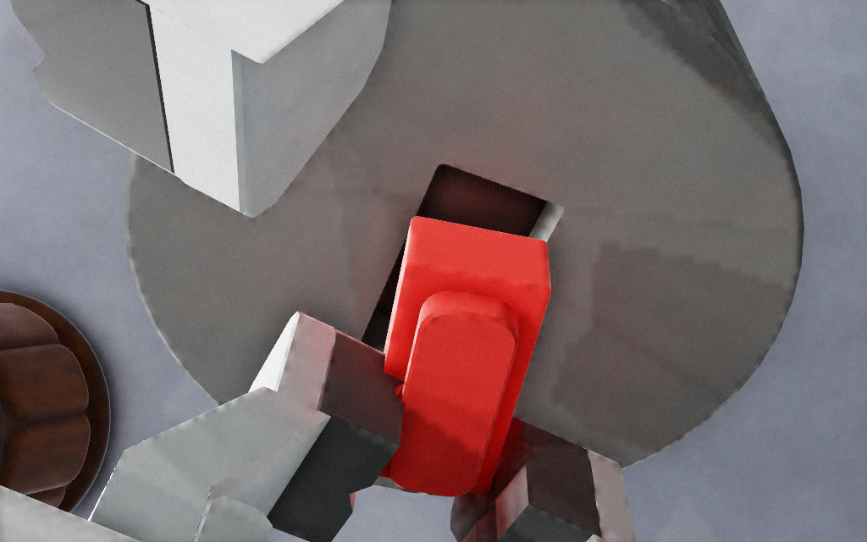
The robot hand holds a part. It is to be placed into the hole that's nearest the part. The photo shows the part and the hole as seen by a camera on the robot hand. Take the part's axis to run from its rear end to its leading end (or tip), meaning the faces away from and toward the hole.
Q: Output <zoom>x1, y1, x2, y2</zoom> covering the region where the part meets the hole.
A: <zoom>290, 60, 720, 490</zoom>
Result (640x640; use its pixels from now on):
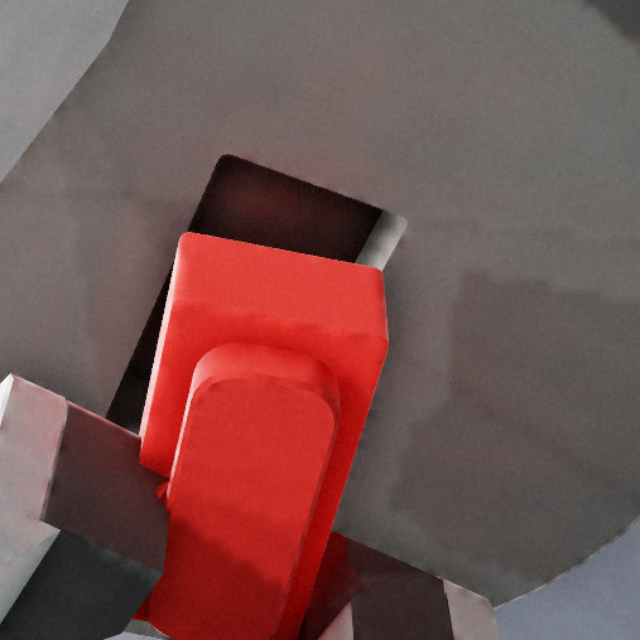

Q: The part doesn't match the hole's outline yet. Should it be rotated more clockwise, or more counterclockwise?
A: It should be rotated more clockwise.

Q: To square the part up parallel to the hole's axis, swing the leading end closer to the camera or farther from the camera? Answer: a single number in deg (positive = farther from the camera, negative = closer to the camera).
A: -5

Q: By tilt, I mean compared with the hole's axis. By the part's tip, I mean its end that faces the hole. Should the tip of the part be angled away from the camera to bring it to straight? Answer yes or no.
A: no

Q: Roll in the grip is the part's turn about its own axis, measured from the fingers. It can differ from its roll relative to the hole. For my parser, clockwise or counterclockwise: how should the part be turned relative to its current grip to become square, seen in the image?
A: clockwise

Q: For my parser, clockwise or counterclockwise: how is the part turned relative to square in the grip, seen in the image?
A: counterclockwise

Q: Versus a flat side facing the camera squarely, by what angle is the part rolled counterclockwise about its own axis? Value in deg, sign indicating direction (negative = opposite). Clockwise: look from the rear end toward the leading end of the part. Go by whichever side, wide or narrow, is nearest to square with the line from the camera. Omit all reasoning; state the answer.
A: -9

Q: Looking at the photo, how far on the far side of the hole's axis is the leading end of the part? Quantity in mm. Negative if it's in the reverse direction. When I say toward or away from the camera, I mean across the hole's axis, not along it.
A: 0.6
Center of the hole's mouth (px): (246, 329)
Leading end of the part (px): (242, 410)
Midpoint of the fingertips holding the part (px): (210, 532)
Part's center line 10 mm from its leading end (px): (238, 487)
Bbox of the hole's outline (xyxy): [101, 151, 410, 478]
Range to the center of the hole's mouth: 12.4 cm
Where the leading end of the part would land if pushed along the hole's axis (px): (248, 334)
